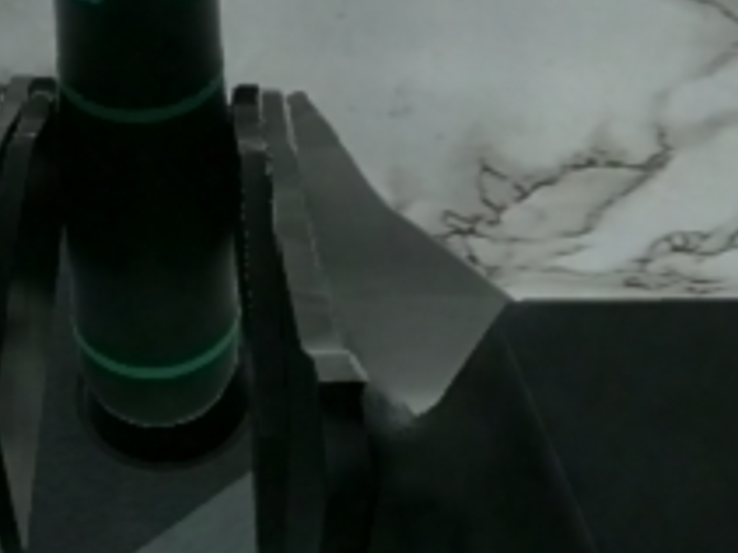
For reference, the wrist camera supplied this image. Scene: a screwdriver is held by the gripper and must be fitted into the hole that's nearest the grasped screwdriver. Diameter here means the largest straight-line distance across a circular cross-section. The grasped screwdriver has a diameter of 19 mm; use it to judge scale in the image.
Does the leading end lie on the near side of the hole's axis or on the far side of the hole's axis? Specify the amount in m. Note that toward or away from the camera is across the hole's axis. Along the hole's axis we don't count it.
near side, 0.0020 m

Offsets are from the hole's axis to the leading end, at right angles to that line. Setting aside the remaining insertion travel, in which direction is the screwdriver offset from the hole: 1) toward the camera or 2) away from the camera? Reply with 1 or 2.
1

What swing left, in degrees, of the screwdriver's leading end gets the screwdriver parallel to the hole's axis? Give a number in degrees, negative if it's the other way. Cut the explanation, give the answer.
-0.4

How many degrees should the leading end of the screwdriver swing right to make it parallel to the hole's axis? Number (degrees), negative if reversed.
0.4

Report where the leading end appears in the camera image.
[160, 372]

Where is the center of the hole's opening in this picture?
[167, 390]

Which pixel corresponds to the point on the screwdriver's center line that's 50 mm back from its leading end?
[139, 49]

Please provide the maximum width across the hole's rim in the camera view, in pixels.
167 px

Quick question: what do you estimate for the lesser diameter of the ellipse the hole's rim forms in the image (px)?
139 px

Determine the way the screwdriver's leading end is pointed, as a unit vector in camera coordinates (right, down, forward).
[0.01, 0.77, 0.64]

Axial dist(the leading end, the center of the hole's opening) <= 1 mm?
no

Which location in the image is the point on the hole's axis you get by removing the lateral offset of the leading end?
[165, 357]

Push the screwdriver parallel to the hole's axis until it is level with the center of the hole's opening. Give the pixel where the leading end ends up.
[162, 404]
